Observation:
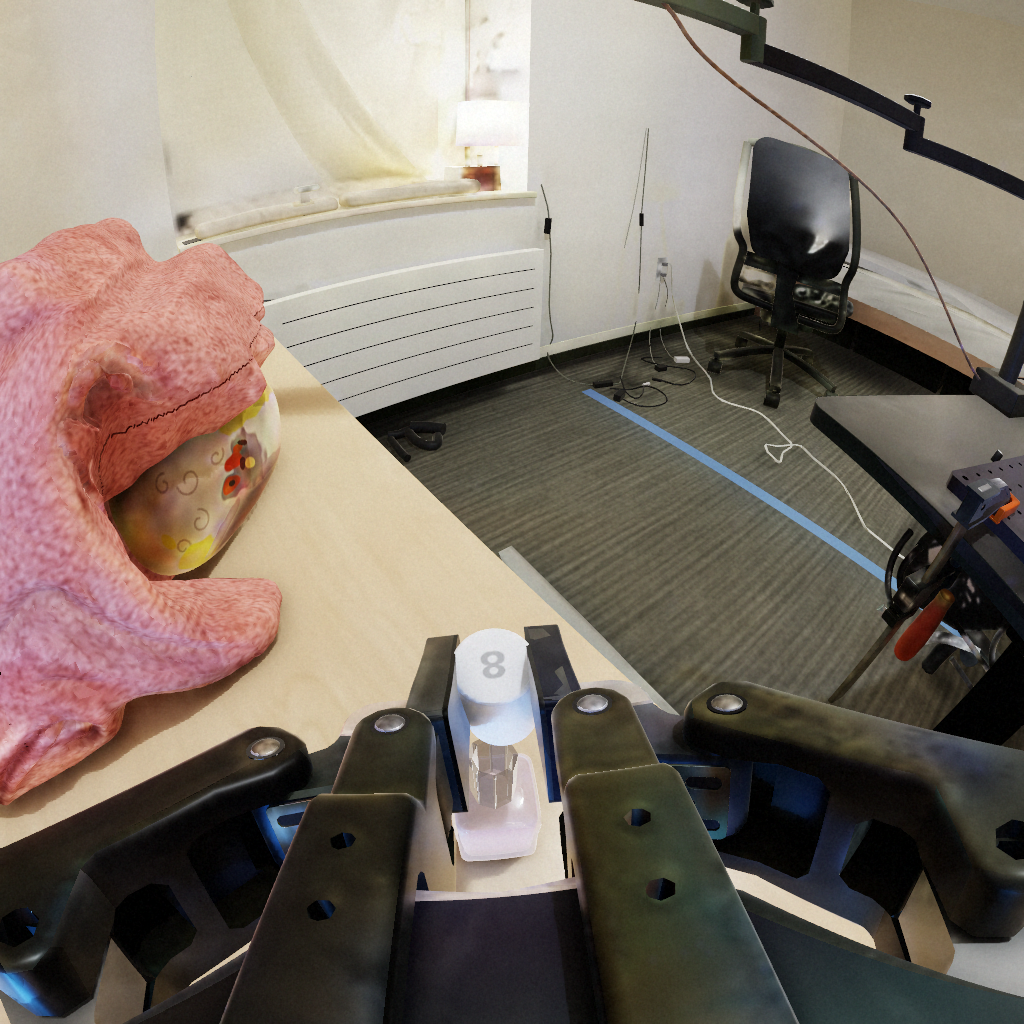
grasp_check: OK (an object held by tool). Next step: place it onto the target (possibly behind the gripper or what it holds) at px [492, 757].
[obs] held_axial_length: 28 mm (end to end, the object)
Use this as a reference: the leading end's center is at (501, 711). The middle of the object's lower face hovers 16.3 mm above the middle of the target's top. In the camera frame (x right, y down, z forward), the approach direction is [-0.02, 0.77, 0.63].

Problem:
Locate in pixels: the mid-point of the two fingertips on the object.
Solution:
(496, 668)
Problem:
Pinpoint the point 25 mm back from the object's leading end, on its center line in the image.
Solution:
(494, 669)
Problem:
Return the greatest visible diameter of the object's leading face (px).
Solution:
74 px
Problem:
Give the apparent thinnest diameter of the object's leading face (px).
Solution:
67 px
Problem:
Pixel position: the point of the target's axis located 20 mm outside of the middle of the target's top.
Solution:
(491, 722)
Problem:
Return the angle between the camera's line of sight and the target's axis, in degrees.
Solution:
24 deg
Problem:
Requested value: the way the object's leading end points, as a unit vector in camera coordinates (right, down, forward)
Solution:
[0.05, 0.66, 0.75]
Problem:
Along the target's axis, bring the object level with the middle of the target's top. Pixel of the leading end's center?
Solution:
(501, 740)
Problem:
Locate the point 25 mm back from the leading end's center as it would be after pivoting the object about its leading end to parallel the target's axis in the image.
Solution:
(502, 652)
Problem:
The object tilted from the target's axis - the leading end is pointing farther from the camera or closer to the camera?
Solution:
farther
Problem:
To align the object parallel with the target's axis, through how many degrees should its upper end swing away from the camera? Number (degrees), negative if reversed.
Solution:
9
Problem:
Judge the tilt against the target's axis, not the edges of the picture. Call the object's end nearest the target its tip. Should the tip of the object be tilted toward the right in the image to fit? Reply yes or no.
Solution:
no
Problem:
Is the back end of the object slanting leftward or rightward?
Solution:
It slants leftward.
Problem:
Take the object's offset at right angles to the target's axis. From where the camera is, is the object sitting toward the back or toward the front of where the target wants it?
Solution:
back
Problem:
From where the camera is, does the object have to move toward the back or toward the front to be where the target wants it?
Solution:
front
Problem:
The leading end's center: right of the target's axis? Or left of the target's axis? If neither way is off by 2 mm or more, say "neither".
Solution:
right
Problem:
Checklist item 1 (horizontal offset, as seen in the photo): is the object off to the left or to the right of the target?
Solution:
Right
